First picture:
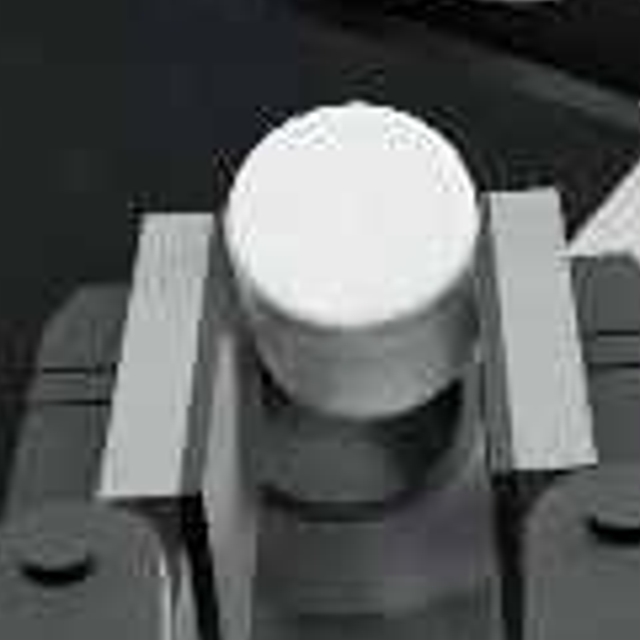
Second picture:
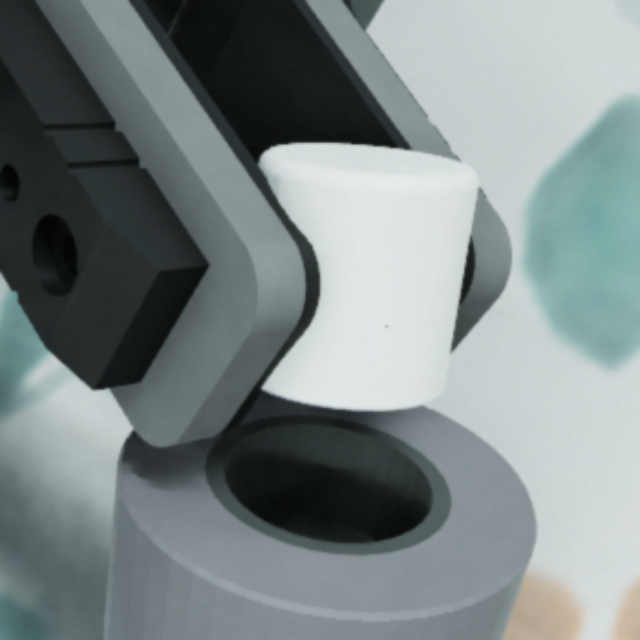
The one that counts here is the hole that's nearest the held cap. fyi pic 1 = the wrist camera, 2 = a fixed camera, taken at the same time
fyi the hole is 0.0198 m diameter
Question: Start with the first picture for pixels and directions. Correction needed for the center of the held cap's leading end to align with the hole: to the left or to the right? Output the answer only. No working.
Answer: Left
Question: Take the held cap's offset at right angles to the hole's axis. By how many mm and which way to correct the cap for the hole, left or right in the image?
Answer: 2 mm left
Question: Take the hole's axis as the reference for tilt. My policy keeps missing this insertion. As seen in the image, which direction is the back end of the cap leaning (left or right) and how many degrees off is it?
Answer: Left, 5 degrees
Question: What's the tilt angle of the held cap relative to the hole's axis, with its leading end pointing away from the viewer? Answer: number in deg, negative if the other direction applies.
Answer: +11
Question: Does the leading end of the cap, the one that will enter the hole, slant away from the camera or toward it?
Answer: away
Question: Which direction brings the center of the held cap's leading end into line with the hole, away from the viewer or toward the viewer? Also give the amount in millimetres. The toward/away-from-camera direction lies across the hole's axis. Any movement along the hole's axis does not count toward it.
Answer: Toward, 1 mm
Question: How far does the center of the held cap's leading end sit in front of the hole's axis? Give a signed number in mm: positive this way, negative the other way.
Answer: -1
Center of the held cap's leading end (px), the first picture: [366, 311]
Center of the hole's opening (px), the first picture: [340, 395]
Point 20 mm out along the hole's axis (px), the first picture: [347, 253]
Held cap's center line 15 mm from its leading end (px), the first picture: [353, 231]
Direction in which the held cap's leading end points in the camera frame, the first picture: [0.00, 0.44, 0.90]
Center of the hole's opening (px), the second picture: [328, 480]
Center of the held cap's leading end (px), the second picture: [340, 378]
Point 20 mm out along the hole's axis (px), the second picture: [370, 281]
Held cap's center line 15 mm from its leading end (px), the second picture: [363, 200]
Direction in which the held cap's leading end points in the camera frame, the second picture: [-0.07, 0.88, 0.47]
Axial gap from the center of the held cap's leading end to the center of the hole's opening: 11 mm
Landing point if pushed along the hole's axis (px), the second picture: [318, 487]
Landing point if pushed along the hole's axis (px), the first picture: [361, 389]
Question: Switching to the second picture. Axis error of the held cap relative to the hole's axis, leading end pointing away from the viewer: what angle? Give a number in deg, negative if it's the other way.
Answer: -11
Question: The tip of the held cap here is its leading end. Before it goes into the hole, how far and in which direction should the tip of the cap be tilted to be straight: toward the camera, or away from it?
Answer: 11° away from the camera
